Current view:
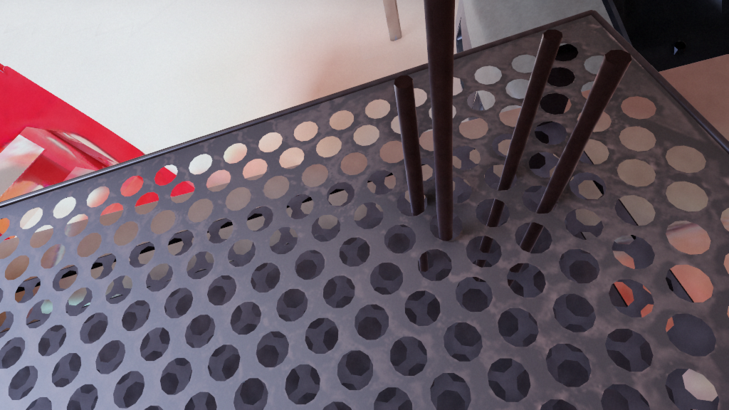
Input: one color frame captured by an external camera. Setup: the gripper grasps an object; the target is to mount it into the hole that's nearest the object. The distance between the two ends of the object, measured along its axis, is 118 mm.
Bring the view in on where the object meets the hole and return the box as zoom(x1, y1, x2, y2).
zoom(350, 140, 490, 280)
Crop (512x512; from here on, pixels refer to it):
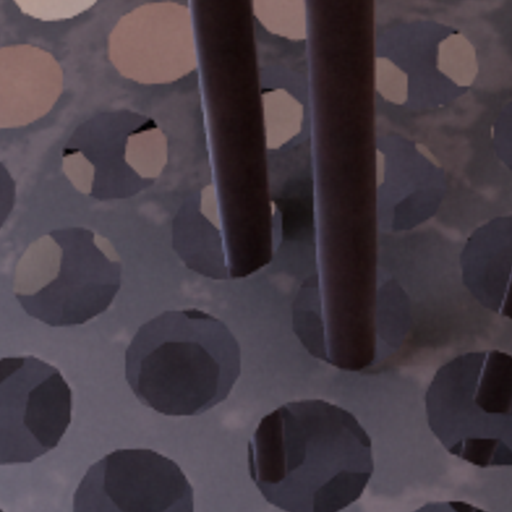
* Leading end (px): [350, 348]
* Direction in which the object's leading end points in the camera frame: [0.19, 0.47, 0.86]
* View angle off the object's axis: 24 deg
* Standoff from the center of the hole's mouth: 1 mm
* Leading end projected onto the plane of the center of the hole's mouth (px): [350, 354]
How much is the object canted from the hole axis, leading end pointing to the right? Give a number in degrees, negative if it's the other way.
0
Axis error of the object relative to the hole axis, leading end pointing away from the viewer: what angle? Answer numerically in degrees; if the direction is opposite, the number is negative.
2
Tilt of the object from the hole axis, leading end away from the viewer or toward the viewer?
Away
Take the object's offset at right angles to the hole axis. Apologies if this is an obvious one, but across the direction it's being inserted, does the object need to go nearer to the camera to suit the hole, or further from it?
further
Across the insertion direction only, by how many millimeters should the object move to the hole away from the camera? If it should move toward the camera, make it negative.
+3 mm
